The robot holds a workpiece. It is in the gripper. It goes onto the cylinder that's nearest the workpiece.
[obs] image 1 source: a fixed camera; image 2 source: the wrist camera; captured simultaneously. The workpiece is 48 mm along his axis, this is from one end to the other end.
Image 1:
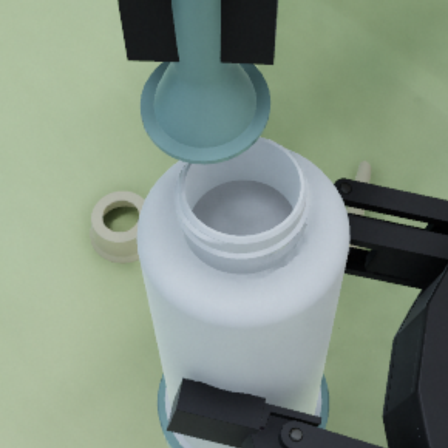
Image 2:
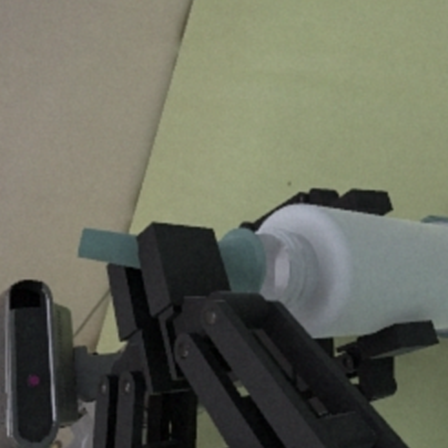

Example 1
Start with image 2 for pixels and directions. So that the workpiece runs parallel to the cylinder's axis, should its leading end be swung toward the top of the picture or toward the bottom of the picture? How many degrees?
Up, 4°
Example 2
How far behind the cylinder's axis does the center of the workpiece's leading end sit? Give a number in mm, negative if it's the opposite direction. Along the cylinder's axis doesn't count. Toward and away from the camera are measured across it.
-7.4
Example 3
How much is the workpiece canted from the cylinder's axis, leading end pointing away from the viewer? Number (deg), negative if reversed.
-3
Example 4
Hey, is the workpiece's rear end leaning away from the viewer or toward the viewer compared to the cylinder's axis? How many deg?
Away, 3°
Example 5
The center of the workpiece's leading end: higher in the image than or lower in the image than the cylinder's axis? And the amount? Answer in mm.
Lower, 0.3 mm
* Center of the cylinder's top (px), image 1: [242, 185]
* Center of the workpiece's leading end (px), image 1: [205, 106]
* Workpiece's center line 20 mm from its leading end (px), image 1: [199, 27]
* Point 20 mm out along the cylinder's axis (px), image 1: [241, 114]
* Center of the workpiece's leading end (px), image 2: [238, 267]
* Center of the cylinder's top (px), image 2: [262, 268]
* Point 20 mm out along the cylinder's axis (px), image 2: [212, 265]
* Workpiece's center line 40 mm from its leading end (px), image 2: [106, 246]
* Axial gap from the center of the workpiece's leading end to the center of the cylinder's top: 17.0 mm
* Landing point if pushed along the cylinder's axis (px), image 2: [280, 270]
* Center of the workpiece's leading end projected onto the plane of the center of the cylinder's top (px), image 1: [209, 166]
